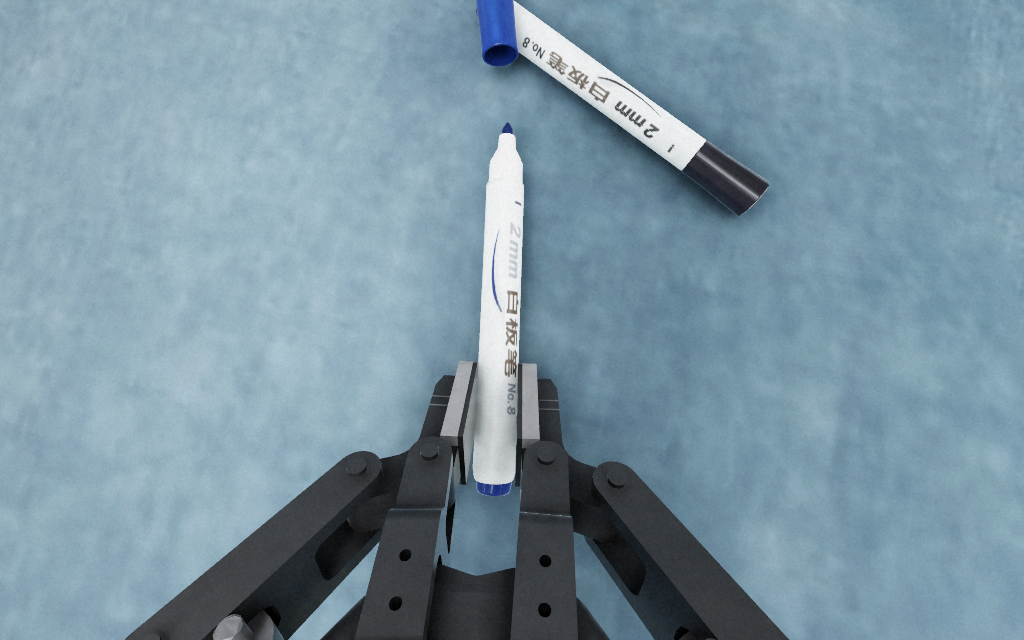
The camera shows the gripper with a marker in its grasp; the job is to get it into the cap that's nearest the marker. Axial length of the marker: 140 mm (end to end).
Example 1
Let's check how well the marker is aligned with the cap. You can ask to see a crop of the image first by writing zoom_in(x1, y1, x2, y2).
zoom_in(380, 0, 640, 260)
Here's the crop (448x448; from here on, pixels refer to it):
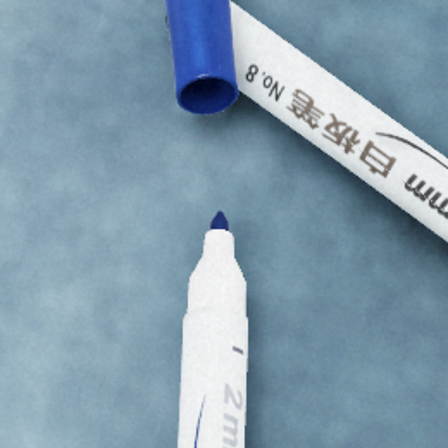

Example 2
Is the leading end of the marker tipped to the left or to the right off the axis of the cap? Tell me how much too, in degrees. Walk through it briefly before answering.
Leading end at (220, 212)
50 mm back along its center line: (212, 423)
If it were straight, that would be at (242, 429)
The difference has a component of 29.2 px to the left
At about 4.44 px/mm, that's 29.2 / 4.44 = 6.6 mm
Its back end leans asin(6.6 / 50) = 8° that way, so its leading end points to the right
Answer: Right, 8°

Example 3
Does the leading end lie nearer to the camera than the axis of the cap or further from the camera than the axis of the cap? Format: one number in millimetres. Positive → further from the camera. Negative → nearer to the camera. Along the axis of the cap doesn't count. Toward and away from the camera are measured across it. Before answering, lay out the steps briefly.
Leading end at (220, 212), cap at (207, 96)
Gap along the axis ≈ 29.0 mm
Pushed straight in, it lands at (207, 87)
Its miss has a component of 8.5 px nearer to the camera
Scale that way ≈ 2.72 px/mm
Offset = 8.5 / 2.72 = 3.1 mm
Answer: -3.1

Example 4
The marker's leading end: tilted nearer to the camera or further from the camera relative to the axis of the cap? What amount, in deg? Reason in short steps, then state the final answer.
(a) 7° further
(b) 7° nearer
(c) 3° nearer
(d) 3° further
If it were straight, the marker would be seen about 65° from end-on
It's seen about 58° from end-on
Its back end leans 65 - 58 = 7° nearer to the camera, so its leading end points further from the camera
Answer: a

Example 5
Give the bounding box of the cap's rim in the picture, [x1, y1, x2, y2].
[179, 77, 235, 113]

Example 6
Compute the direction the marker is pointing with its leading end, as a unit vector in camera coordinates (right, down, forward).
[0.03, -0.99, 0.13]

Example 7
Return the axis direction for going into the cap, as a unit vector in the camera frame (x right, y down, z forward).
[-0.10, -0.99, 0.00]
